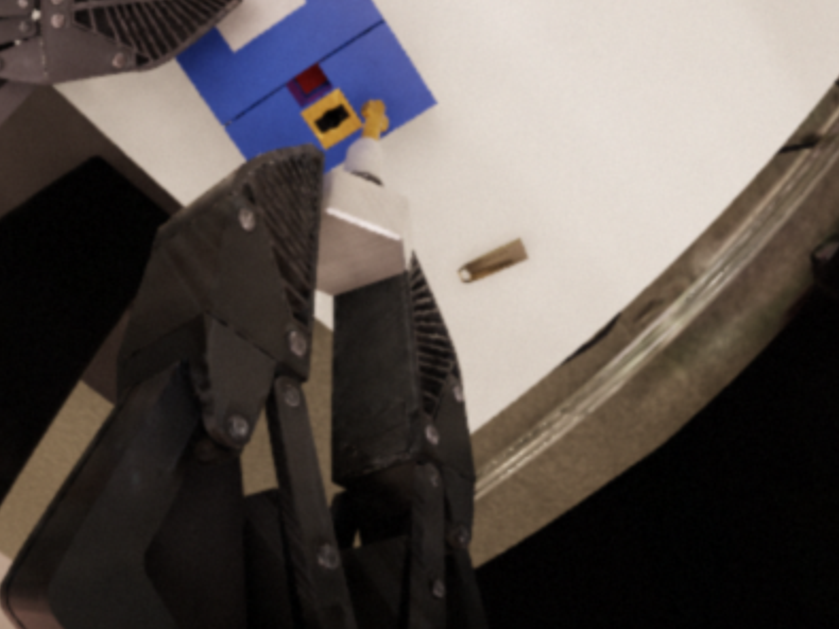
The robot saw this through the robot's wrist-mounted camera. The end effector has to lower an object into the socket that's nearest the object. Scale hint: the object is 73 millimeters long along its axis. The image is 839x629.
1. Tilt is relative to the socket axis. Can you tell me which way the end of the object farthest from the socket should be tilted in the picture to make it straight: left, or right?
Right
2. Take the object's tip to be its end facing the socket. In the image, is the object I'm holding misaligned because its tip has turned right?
Yes
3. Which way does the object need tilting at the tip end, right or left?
Left
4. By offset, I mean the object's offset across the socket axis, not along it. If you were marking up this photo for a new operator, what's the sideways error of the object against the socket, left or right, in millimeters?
Right, 17.4 mm
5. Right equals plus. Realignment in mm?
-17.4 mm
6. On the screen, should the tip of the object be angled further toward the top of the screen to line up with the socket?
No
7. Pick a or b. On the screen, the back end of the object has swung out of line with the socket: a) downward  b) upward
a
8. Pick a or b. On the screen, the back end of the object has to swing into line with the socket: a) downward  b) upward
b
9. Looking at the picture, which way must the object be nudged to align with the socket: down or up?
Down
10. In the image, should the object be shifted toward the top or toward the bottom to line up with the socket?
Toward the bottom
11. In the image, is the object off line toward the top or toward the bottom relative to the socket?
Toward the top
